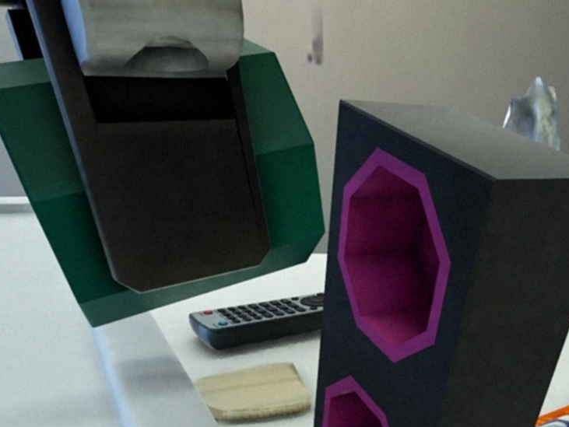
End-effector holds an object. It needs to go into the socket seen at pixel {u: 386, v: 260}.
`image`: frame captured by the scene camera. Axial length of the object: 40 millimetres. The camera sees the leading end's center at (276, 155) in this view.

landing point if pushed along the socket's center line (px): (413, 157)
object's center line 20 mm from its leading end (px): (166, 179)
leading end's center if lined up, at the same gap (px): (264, 272)
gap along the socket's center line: 31 mm
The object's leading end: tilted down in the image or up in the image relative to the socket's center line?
up
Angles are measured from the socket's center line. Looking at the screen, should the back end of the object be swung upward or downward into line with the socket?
upward
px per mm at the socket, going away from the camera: 2.1
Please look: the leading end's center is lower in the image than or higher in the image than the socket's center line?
higher
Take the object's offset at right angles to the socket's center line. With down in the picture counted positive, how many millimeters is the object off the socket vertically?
-22 mm
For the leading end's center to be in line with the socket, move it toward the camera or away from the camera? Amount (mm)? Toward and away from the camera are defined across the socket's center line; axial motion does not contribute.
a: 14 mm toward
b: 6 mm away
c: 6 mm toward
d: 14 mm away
d
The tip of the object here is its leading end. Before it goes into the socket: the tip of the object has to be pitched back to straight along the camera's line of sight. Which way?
Away from the lens
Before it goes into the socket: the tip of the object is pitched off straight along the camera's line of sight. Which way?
Toward the lens
